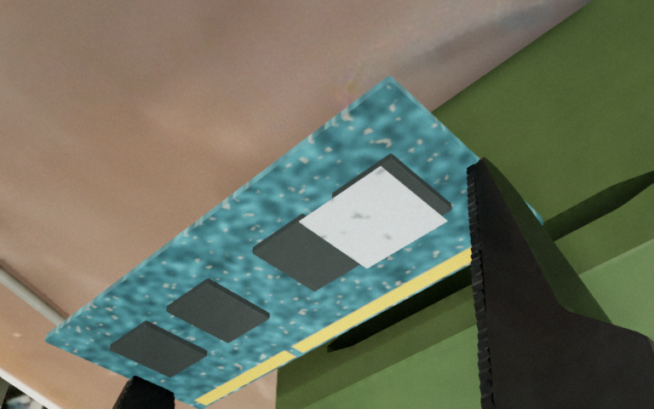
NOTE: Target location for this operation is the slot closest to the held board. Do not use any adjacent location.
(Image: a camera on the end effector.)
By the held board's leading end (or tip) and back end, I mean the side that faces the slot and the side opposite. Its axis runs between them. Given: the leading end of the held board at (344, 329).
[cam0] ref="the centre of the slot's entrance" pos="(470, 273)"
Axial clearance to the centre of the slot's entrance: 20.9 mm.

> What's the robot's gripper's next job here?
Move the held board 19.0 mm toward the top of the picture and 6.7 mm further from the camera. Then slide it straight in.
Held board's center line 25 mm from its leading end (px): (215, 251)
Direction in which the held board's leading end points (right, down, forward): [0.69, 0.50, 0.52]
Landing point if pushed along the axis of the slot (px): (430, 382)
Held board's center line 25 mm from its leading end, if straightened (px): (215, 248)
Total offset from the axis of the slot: 20.2 mm
